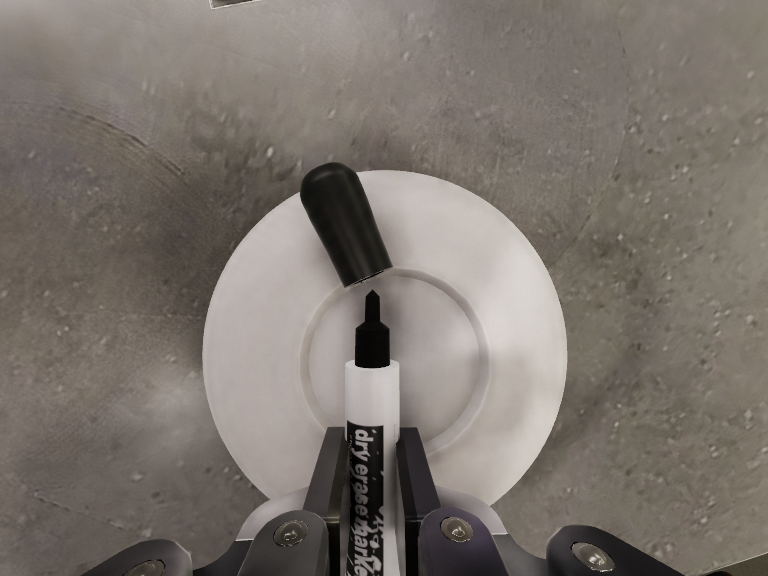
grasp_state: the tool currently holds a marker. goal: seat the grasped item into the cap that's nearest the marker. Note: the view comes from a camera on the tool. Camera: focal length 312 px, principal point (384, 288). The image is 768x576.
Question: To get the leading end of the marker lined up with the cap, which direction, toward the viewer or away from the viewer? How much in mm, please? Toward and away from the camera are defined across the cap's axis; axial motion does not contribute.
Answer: Unclear from this view: somewhere between 14.0 mm toward and 12.0 mm away. A closer look or another angle would help.
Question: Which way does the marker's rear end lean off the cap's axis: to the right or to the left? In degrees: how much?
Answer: Left, 24.0 degrees
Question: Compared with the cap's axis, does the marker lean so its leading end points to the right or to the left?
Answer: Right
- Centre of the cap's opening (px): (368, 277)
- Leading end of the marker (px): (372, 289)
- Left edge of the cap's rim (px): (353, 284)
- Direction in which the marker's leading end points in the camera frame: [0.00, -1.00, 0.00]
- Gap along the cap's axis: 3.8 mm
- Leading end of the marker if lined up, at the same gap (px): (374, 288)
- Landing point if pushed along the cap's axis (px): (367, 276)
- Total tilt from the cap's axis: 24.0 degrees
